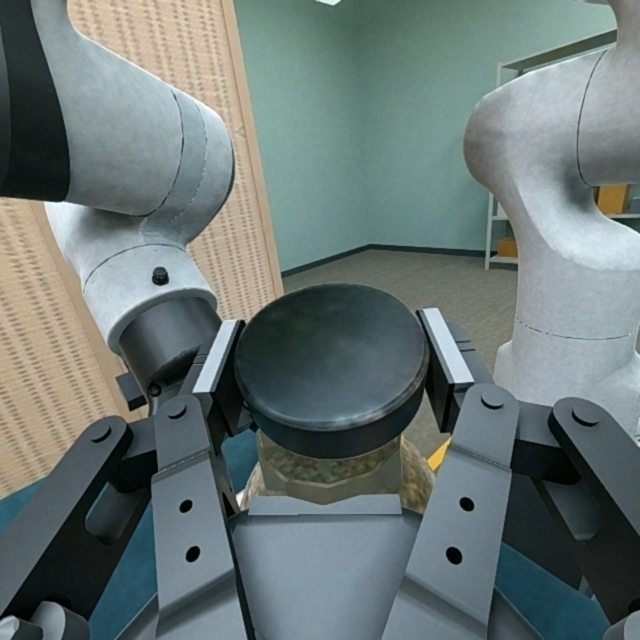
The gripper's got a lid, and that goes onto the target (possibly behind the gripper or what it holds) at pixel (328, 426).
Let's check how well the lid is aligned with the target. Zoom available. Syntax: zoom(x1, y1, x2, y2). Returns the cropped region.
zoom(200, 270, 470, 540)
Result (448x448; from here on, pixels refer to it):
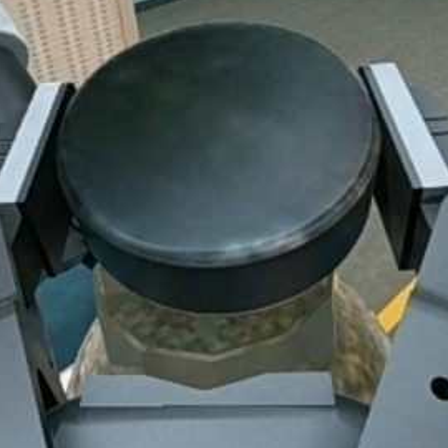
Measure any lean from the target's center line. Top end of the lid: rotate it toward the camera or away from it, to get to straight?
Away
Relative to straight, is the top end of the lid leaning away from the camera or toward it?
It leans 20 degrees toward the camera.
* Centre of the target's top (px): (212, 259)
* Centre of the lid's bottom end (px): (221, 176)
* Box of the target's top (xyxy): [92, 191, 335, 360]
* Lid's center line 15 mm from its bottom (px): (215, 132)
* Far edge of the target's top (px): (205, 191)
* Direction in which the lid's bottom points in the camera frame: [0.11, 0.73, 0.67]
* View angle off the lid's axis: 38°
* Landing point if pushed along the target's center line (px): (231, 254)
